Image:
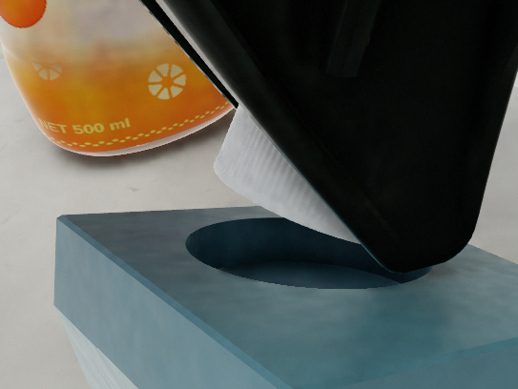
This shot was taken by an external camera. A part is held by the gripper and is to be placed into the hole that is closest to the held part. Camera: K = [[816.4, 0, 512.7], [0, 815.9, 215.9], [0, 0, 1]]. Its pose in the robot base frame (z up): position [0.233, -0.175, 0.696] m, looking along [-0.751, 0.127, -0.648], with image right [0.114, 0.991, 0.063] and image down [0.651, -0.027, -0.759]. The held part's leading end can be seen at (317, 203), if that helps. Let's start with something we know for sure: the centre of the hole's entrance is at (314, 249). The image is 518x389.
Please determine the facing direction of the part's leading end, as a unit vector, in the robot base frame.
[0.43, -0.41, -0.80]
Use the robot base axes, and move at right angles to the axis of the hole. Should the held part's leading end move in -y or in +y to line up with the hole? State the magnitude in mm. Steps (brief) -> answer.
Move right ≈ 0.1 mm, along [0.00, 0.99, -0.17]
Move away from the camera ≈ -0.9 mm, along [-0.89, -0.07, -0.44]
y: 0.1 × 0.99 + -0.9 × -0.07 = 0.2 mm
Answer: +y, 0.2 mm
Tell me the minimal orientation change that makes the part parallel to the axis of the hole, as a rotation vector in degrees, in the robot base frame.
[14, 1, 7]
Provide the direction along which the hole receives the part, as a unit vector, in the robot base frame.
[0.45, -0.15, -0.88]
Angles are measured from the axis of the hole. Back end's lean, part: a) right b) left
a
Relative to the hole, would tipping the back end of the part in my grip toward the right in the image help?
No
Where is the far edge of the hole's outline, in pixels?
(317, 219)
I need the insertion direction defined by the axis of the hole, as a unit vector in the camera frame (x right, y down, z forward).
[-0.15, 0.97, 0.21]
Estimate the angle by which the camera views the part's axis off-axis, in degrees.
77°
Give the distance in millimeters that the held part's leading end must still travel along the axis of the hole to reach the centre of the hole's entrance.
6.6 mm
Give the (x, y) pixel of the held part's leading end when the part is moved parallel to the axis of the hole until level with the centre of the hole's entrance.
(313, 247)
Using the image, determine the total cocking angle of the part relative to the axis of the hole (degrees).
16°
